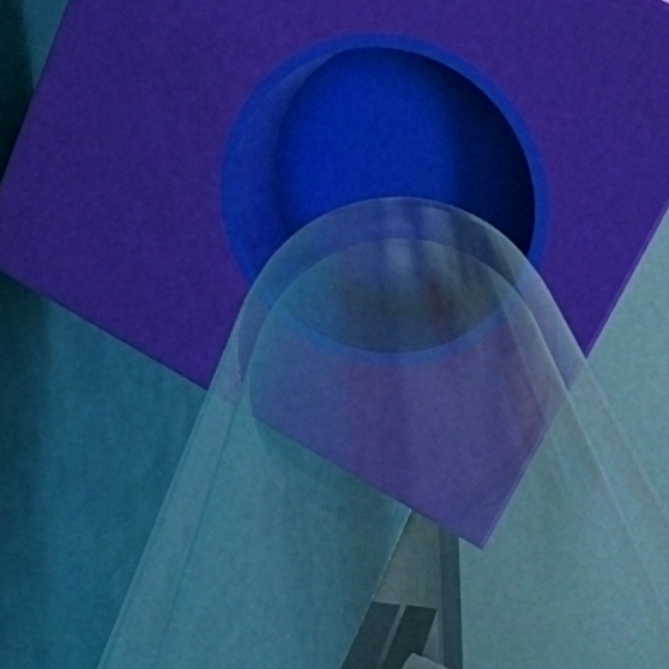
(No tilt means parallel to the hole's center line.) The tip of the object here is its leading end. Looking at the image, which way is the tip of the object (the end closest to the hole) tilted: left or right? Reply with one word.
left
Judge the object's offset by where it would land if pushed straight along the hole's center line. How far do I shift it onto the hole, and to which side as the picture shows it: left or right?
8.3 mm to the left
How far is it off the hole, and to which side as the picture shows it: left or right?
8.3 mm to the right
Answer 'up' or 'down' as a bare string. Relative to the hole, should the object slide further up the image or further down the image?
up
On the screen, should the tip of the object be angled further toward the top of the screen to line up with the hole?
Yes
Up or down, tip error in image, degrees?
Down 2°
